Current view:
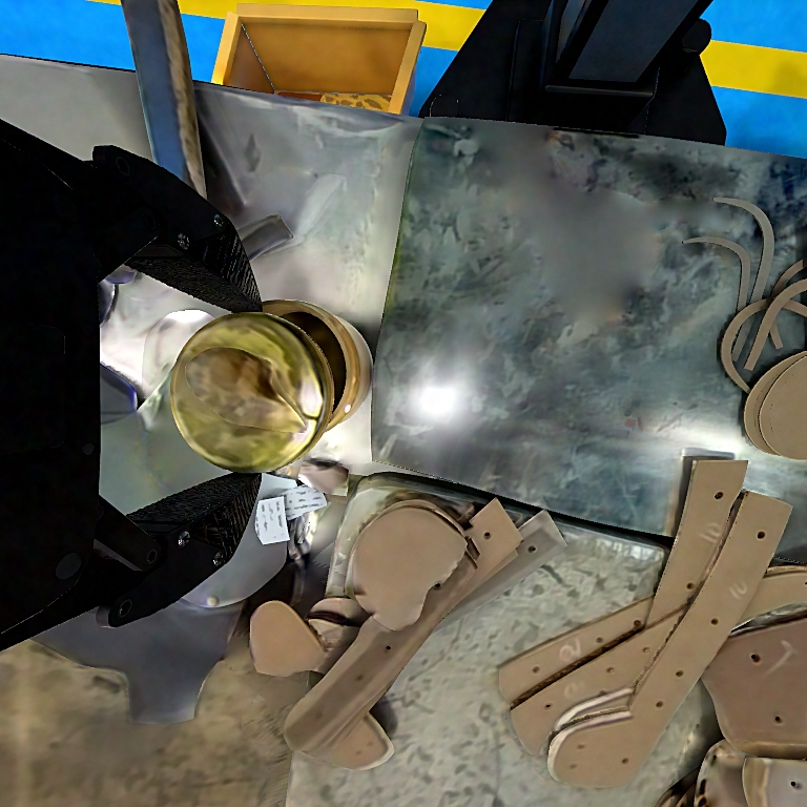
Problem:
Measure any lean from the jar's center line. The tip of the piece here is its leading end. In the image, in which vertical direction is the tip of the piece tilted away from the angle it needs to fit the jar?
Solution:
Down
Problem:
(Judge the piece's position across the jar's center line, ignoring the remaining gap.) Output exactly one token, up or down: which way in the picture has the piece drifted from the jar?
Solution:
down
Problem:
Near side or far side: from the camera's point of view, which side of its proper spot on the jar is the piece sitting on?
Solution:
Far side
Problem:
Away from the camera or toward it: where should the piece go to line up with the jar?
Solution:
Toward it
